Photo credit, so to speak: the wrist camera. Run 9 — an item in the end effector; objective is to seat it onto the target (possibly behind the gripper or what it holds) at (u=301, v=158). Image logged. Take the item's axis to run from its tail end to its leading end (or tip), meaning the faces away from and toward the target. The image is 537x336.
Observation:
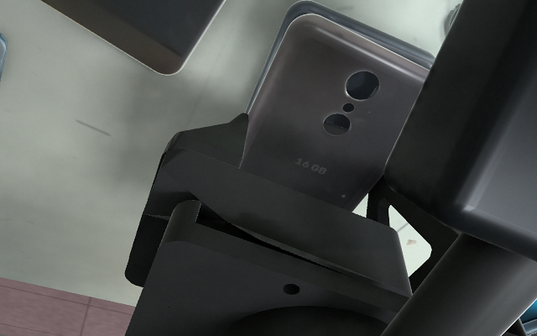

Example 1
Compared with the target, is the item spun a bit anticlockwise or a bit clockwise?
clockwise
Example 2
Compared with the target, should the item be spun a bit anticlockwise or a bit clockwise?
anticlockwise
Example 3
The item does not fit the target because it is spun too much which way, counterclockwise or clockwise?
clockwise
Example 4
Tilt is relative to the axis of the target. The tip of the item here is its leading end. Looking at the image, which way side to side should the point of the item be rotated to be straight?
Left
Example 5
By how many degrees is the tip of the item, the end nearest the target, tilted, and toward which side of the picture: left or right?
3° to the right
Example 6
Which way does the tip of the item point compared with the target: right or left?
Right
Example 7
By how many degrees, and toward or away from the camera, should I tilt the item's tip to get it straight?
4 degrees, toward the camera.
